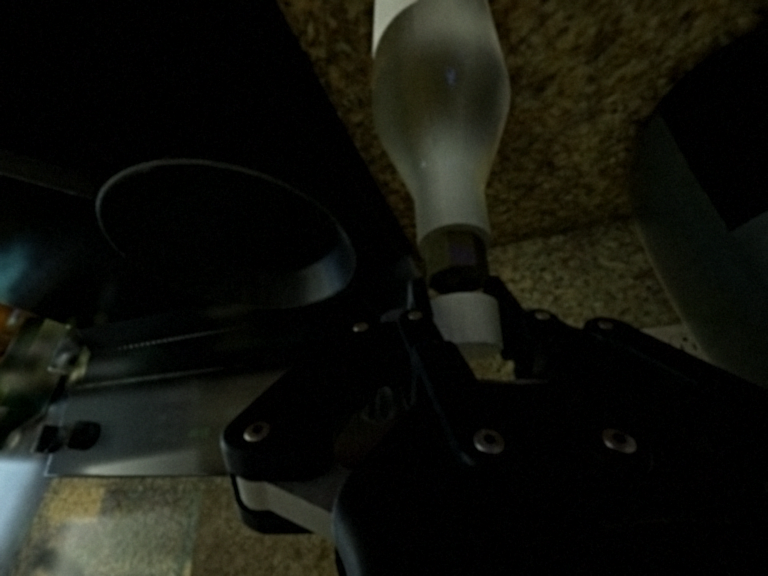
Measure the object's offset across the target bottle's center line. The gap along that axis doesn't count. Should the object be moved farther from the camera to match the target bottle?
No

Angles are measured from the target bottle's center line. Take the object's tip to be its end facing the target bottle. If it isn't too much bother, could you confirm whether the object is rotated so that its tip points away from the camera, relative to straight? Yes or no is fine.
No
